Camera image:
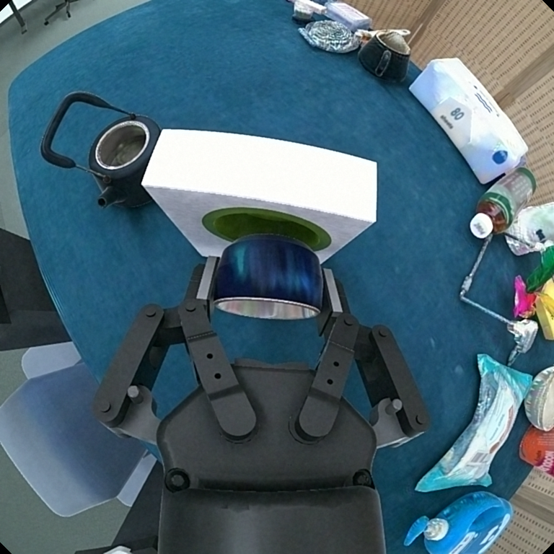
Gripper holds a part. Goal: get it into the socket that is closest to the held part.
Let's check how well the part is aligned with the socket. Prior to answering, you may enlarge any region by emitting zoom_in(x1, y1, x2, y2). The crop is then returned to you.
zoom_in(160, 140, 380, 360)
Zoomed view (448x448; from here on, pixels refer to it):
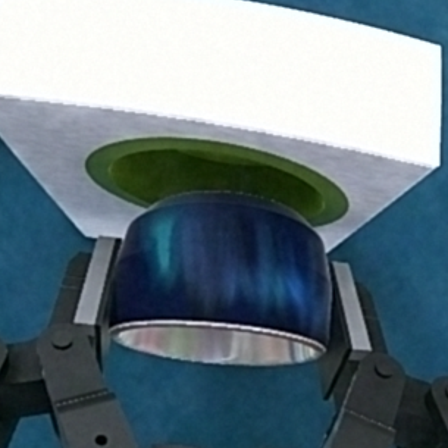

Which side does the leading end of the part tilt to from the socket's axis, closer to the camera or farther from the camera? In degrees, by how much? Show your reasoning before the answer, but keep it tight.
If it were straight, the part would be seen about 76° from end-on
It's seen about 68° from end-on
Its tail end leans 76 - 68 = 8° closer to the camera, so its leading end points farther from the camera
Final answer: farther, 8 deg

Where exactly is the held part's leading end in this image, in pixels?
(227, 226)

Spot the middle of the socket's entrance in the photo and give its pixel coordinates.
(215, 192)

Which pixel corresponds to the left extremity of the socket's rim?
(109, 176)

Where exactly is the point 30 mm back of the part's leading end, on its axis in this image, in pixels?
(218, 324)

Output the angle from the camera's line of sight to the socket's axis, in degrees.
73 deg

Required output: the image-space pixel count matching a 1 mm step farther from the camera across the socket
1.0

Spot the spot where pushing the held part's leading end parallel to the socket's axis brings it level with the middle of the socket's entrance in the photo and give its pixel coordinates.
(231, 198)
